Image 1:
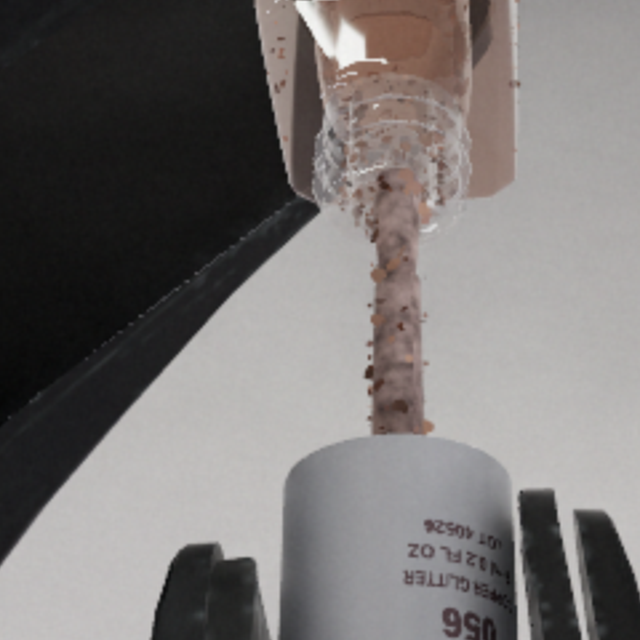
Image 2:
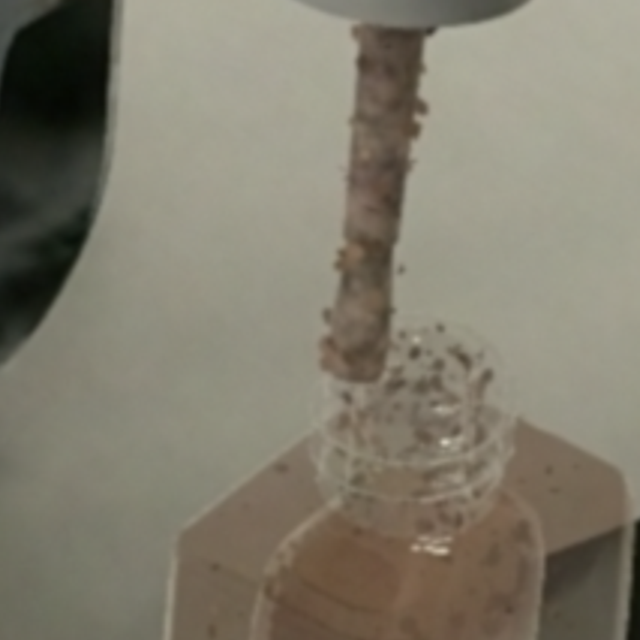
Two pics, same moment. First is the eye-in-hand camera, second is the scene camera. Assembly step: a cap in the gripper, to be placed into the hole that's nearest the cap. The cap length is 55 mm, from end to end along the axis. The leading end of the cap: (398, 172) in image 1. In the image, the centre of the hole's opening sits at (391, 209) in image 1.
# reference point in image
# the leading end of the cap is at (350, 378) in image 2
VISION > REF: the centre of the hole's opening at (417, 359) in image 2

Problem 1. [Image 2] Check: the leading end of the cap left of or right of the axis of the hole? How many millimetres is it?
Left, 3.7 mm
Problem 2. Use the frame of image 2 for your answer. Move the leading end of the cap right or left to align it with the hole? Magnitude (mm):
Right, 3.7 mm
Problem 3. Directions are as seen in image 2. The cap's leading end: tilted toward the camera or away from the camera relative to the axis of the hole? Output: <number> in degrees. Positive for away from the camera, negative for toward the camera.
-3
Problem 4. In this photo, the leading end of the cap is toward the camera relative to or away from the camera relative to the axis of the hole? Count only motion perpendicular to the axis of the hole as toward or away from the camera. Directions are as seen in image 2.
Toward
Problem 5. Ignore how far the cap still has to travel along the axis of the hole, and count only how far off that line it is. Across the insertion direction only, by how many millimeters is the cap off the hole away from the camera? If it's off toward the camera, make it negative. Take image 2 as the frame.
-4.0 mm
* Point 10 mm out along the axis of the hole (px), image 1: (392, 317)
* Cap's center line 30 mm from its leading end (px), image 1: (399, 555)
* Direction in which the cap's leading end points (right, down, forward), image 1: [-0.02, -0.84, 0.54]
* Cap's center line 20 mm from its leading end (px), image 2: (384, 60)
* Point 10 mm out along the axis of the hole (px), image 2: (427, 211)
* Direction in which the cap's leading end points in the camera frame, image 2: [-0.02, 0.86, 0.51]
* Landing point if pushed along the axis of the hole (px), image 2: (349, 393)
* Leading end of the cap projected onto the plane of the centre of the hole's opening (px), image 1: (398, 161)
